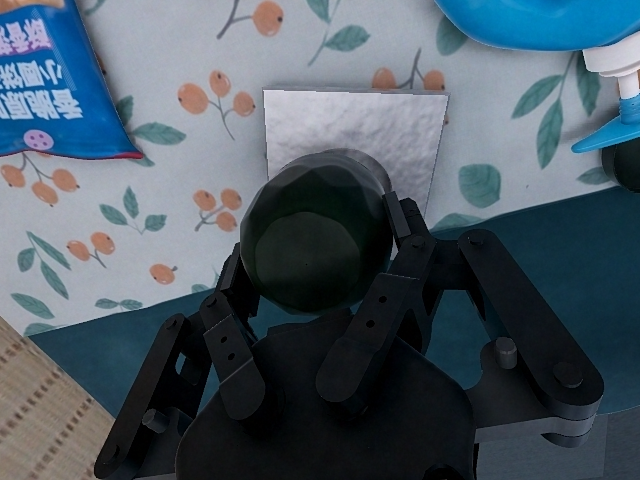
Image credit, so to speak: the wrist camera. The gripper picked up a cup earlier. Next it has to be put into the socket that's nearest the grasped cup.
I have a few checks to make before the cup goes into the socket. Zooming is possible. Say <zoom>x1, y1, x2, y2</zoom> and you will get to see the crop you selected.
<zoom>180, 0, 510, 330</zoom>
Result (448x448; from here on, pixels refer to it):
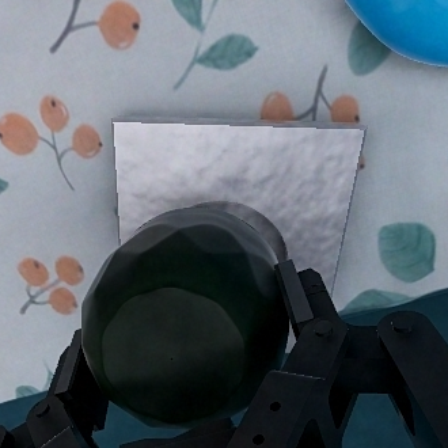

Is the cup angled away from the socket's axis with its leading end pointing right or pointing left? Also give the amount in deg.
right, 4°

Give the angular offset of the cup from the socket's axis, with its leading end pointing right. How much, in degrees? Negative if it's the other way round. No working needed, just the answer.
+4

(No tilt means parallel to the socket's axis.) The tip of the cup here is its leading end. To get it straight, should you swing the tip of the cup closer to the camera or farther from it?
closer

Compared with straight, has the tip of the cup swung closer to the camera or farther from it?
farther

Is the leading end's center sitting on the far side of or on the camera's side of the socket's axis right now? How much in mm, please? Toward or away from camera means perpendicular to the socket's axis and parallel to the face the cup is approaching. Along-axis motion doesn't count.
camera's side, 11 mm

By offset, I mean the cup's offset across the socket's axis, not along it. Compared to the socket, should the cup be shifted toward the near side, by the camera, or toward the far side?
Toward the far side, 11 mm.
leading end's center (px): [196, 296]
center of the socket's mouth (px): [218, 271]
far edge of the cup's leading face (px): [194, 375]
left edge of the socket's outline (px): [149, 270]
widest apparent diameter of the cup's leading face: 174 px
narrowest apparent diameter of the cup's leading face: 166 px
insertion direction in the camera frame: [0.05, -0.49, 0.87]
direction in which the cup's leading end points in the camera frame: [0.12, -0.34, 0.93]
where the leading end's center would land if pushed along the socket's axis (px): [199, 252]
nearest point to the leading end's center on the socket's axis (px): [220, 319]
